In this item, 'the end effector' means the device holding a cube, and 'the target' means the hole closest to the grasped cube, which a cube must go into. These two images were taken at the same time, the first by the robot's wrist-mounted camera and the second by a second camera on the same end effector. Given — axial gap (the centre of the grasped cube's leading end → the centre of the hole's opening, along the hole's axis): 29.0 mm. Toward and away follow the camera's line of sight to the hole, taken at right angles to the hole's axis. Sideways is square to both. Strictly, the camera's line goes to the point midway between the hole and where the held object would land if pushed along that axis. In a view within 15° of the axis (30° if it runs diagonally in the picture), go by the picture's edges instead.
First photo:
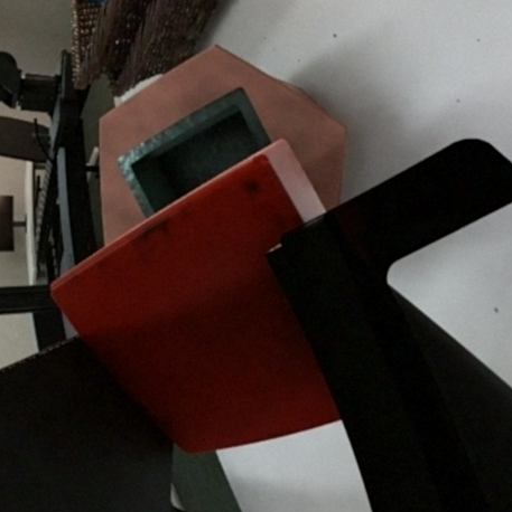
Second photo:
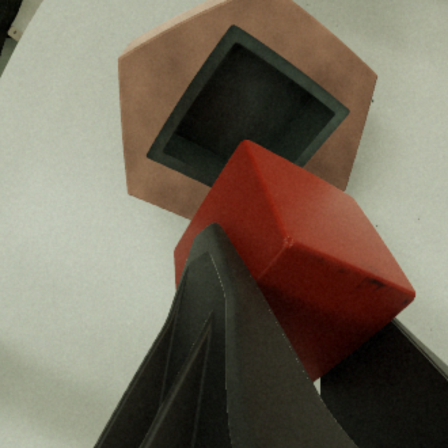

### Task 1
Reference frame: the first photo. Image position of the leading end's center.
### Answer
(253, 252)
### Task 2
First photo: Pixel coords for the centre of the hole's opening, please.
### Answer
(209, 193)
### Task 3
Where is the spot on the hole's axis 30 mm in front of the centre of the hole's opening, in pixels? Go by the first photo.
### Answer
(183, 213)
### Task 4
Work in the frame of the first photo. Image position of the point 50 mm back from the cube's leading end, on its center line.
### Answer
(210, 357)
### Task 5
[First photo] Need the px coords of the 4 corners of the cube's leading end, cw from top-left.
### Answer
(147, 219), (284, 137), (363, 283), (229, 340)
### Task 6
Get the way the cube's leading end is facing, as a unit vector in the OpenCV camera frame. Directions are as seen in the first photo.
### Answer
[0.16, -0.26, 0.95]
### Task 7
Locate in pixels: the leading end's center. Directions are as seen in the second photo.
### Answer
(264, 222)
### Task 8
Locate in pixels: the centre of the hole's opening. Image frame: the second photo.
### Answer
(250, 129)
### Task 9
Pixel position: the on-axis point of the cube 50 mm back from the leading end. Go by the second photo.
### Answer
(303, 335)
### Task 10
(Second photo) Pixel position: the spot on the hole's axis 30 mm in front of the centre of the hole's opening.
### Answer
(269, 164)
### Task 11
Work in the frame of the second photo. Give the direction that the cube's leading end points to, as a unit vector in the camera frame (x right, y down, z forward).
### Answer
[-0.18, -0.70, 0.69]
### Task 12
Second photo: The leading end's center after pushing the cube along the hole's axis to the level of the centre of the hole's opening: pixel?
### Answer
(248, 181)
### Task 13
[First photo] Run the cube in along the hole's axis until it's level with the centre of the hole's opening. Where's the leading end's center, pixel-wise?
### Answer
(264, 224)
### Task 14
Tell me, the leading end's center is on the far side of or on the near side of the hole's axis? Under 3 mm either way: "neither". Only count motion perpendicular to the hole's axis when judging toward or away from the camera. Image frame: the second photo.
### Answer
far side
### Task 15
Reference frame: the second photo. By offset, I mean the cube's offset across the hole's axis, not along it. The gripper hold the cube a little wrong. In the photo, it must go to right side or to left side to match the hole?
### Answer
Right side
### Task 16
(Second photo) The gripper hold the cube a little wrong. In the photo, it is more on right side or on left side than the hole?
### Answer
Left side
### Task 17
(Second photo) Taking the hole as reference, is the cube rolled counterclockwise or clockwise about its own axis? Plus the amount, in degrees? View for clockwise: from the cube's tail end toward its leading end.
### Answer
counterclockwise, 4°
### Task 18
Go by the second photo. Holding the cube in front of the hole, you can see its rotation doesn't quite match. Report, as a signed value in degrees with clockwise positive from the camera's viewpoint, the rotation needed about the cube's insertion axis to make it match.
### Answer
+4 degrees
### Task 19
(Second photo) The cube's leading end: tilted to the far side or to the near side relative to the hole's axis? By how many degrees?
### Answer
0°
